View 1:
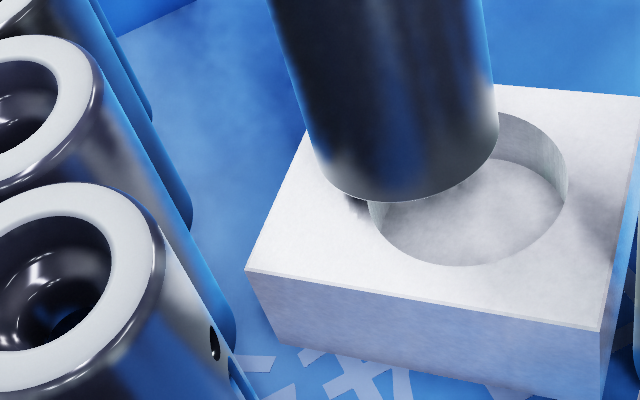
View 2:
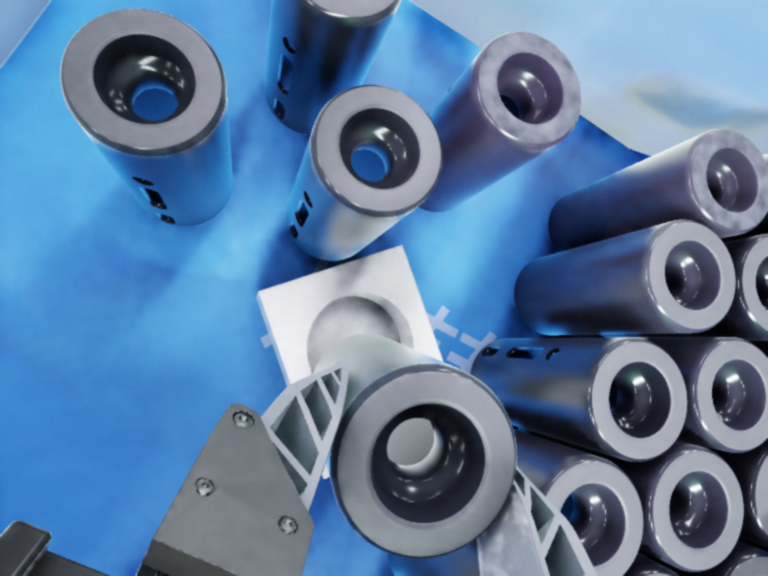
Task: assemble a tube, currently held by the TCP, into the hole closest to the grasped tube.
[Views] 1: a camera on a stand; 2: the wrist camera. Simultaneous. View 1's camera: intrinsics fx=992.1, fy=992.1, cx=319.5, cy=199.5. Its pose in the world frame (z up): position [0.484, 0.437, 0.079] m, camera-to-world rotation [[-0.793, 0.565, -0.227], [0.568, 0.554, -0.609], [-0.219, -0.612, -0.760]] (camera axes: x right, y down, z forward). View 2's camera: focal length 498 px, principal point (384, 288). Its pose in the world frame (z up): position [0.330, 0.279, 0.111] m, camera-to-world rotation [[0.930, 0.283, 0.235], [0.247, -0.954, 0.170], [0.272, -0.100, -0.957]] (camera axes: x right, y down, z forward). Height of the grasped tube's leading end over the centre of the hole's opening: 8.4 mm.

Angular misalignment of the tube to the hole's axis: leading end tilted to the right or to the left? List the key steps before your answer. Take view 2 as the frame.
Leading end at (365, 386)
50 mm back along its center line: (384, 410)
If it were straight, that would be at (395, 398)
The difference has a component of 10.3 px to the left
At about 2.48 px/mm, that's 10.3 / 2.48 = 4.2 mm
Its back end leans asin(4.2 / 50) = 5° that way, so its leading end points to the right
=> right
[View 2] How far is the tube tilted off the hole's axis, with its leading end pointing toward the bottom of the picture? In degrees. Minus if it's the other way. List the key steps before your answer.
Leading end at (365, 386)
50 mm back along its center line: (384, 410)
If it were straight, that would be at (395, 398)
The difference has a component of 11.6 px toward the bottom of the picture
At about 2.63 px/mm, that's 11.6 / 2.63 = 4.4 mm
Its back end leans asin(4.4 / 50) = 5° that way, so its leading end points toward the top of the picture
=> -5
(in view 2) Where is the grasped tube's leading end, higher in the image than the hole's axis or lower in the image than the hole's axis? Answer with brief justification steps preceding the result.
Leading end at (365, 386), hole at (361, 347)
Gap along the axis ≈ 8.4 mm
Pushed straight in, it lands at (361, 385)
Its miss has a component of 38.2 px toward the bottom of the picture
Scale that way ≈ 2.01 px/mm
Offset = 38.2 / 2.01 = 19.0 mm
=> lower
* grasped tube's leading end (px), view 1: (406, 138)
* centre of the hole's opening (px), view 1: (465, 183)
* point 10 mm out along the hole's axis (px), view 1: (461, 160)
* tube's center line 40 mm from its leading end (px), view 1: (379, 22)
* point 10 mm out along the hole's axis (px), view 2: (366, 347)
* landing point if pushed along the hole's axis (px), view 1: (411, 157)
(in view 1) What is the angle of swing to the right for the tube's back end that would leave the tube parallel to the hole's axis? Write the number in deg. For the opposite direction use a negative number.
0
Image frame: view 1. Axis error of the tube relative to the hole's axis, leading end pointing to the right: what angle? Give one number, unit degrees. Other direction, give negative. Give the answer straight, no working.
0
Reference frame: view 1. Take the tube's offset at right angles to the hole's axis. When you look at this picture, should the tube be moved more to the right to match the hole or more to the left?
right
